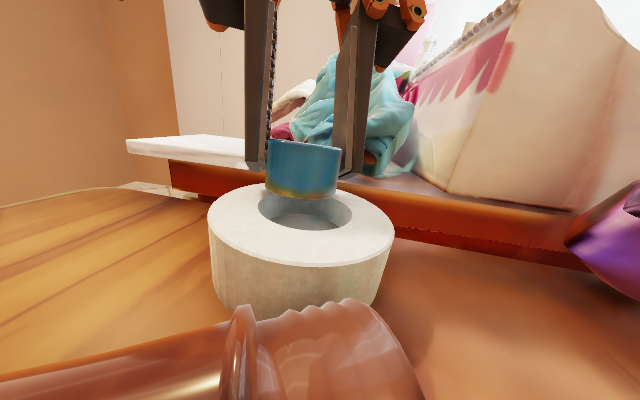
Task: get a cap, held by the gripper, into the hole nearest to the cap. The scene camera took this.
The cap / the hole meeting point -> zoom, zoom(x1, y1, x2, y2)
zoom(220, 130, 390, 300)
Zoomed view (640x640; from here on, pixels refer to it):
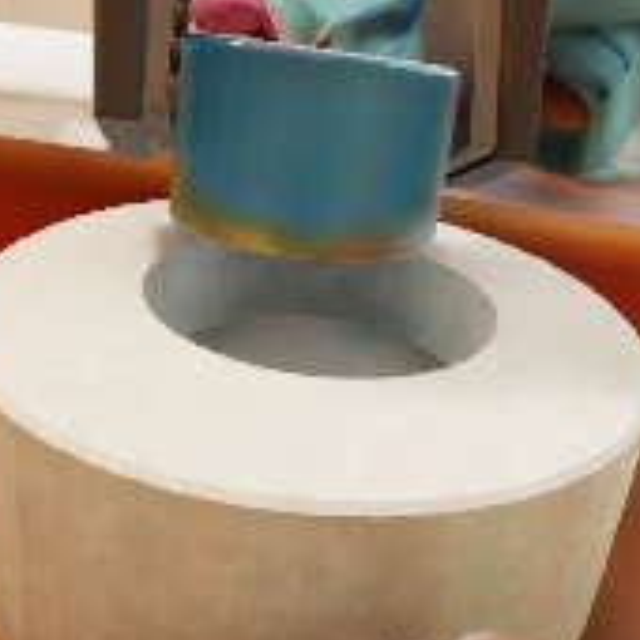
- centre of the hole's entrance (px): [325, 288]
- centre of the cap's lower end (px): [304, 222]
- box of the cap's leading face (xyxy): [168, 192, 434, 263]
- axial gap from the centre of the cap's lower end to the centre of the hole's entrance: 0.3 cm
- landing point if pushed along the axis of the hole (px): [302, 247]
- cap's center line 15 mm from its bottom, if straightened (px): [317, 99]

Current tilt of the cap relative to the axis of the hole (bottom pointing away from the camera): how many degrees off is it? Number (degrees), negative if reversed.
-4

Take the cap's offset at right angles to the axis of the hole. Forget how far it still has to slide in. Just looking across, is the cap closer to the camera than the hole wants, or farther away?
farther away
